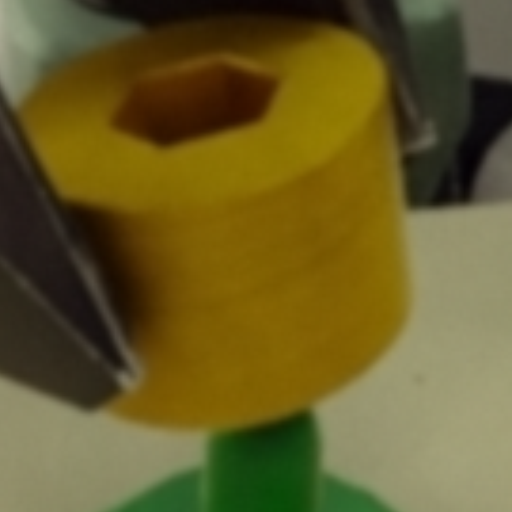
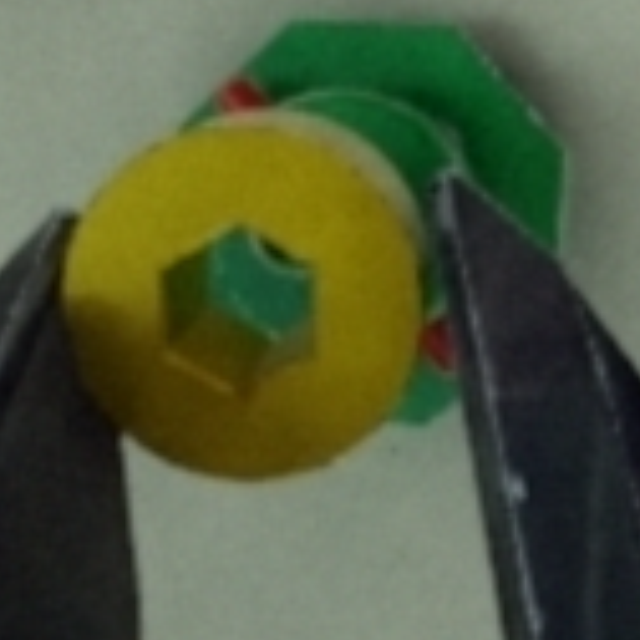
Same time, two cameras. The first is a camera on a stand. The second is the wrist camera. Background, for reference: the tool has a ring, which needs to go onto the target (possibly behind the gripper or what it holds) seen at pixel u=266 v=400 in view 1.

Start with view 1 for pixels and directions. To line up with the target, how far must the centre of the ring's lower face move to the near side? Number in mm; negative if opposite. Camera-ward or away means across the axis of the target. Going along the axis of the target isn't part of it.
1
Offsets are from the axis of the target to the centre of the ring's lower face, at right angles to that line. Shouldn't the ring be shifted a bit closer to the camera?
Yes
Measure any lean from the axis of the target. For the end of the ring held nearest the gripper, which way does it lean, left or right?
left
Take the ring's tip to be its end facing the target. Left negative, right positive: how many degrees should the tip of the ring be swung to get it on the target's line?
-11.3°
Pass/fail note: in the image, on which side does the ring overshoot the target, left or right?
Left
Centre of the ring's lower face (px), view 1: (235, 305)
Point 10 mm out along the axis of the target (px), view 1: (273, 286)
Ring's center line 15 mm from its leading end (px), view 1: (199, 124)
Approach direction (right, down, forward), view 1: [-0.06, 0.91, 0.40]
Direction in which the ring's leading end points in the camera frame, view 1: [0.13, 0.90, 0.41]
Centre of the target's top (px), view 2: (287, 228)
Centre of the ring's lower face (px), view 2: (272, 265)
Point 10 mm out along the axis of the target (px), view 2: (253, 231)
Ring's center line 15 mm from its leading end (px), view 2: (242, 304)
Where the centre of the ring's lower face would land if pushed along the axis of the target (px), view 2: (296, 261)
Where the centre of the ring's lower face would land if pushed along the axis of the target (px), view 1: (231, 385)
